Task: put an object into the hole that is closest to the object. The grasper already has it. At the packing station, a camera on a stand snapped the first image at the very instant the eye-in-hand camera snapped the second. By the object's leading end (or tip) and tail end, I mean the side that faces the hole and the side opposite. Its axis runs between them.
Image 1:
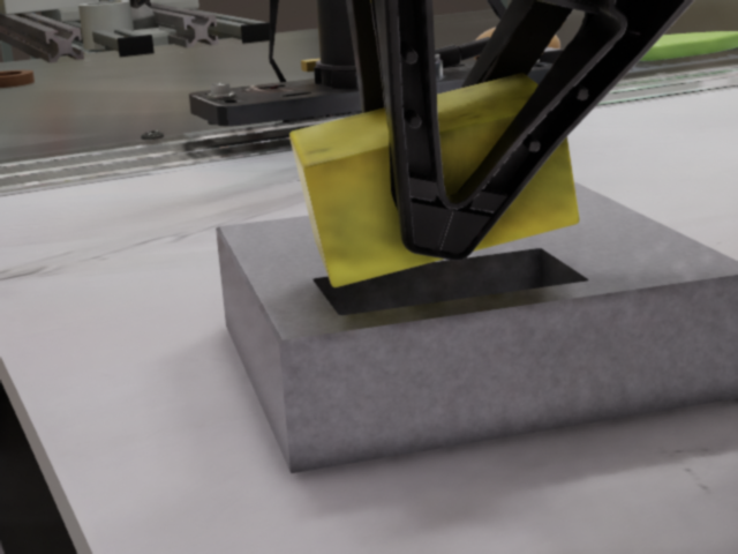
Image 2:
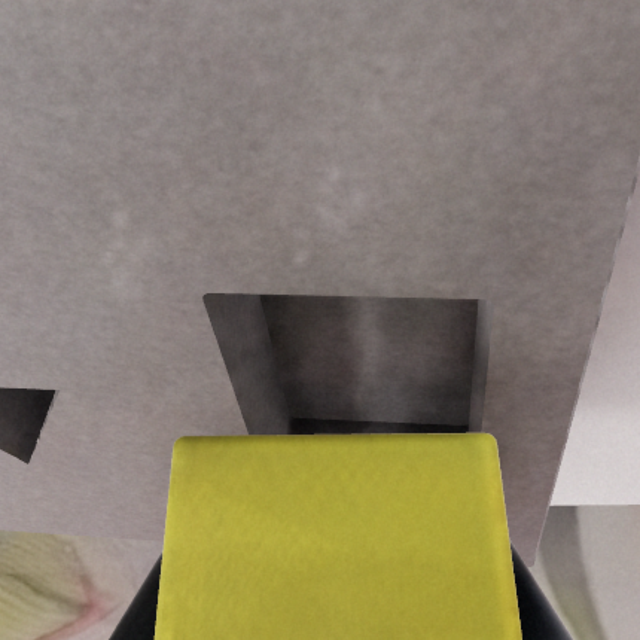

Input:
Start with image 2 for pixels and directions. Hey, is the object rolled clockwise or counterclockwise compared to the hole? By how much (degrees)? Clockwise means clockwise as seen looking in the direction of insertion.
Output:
5° clockwise
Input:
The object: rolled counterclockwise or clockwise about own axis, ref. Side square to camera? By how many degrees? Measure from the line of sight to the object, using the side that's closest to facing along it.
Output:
0°
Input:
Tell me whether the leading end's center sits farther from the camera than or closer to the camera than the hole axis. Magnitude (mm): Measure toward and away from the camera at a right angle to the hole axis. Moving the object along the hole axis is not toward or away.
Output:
0.1 mm closer
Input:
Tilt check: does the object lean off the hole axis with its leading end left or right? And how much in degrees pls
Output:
6° left
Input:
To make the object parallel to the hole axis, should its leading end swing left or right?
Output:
right
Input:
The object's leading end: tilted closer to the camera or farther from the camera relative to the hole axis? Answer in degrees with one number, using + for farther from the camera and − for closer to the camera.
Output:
-9
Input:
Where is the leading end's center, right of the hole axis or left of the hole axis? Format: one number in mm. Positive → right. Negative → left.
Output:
-2.4
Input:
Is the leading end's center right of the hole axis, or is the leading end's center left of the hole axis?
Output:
left
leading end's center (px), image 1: (443, 234)
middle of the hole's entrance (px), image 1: (447, 279)
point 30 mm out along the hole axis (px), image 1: (440, 153)
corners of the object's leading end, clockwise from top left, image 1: (315, 243), (542, 184), (581, 224), (332, 290)
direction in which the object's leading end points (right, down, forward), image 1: [0.20, 0.89, 0.40]
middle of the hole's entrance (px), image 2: (360, 432)
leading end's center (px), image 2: (335, 508)
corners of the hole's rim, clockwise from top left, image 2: (200, 292), (494, 299), (471, 528), (276, 516)
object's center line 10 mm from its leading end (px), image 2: (336, 599)
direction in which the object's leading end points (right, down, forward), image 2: [0.00, -0.83, 0.55]
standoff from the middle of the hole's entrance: 10.3 mm
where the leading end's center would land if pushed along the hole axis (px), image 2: (342, 430)
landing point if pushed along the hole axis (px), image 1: (445, 276)
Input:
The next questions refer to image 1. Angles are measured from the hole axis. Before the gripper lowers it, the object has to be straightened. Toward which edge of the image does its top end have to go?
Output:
Right
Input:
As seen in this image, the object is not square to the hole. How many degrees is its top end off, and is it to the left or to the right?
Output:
8 degrees, to the left
